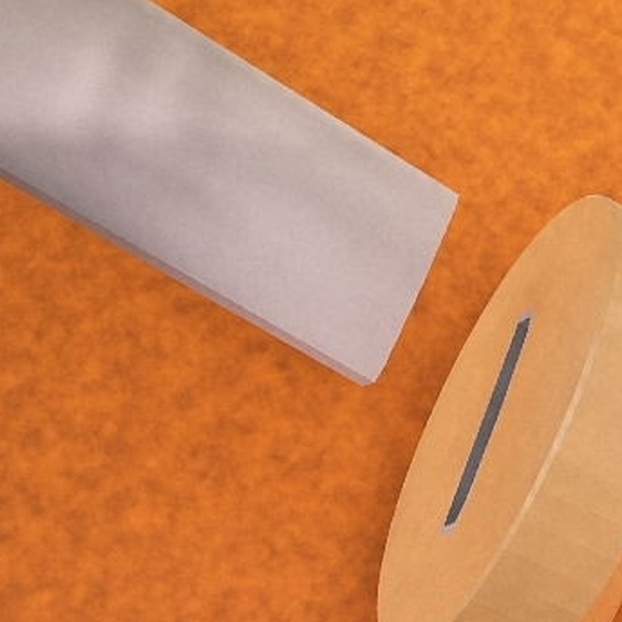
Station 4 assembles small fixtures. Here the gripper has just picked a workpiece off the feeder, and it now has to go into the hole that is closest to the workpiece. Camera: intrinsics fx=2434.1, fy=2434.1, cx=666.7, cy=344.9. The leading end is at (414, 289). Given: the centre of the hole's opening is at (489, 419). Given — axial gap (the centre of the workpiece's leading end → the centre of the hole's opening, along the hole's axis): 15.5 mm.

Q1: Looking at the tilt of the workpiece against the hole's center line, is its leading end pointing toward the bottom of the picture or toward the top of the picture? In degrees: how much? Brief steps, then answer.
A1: Leading end at (414, 289)
50 mm back along its center line: (79, 82)
If it were straight, that would be at (52, 119)
The difference has a component of 43.5 px toward the top of the picture
At about 8.19 px/mm, that's 43.5 / 8.19 = 5.3 mm
Its back end leans asin(5.3 / 50) = 6° that way, so its leading end points toward the bottom of the picture
Answer: Down, 6 degrees

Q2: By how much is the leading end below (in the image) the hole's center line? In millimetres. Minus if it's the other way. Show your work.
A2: Leading end at (414, 289), hole at (489, 419)
Gap along the axis ≈ 15.5 mm
Pushed straight in, it lands at (520, 338)
Its miss has a component of 86.2 px toward the top of the picture
Scale that way ≈ 7.67 px/mm
Offset = 86.2 / 7.67 = 11.2 mm
Answer: -11.2

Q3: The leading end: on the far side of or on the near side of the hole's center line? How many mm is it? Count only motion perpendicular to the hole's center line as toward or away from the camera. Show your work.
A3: Leading end at (414, 289), hole at (489, 419)
Gap along the axis ≈ 15.5 mm
Pushed straight in, it lands at (520, 338)
Its miss has a component of 6.7 px to the far side
Scale that way ≈ 1.9 px/mm
Offset = 6.7 / 1.9 = 3.5 mm
Answer: Far side, 3.5 mm

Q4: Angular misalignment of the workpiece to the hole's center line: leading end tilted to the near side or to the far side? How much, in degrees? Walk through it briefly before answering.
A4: If it were straight, the workpiece would be seen about 78° from end-on
It's seen about 72° from end-on
Its back end leans 78 - 72 = 6° to the near side, so its leading end points to the far side
Answer: Far side, 6 degrees
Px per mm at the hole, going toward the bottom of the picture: 7.7
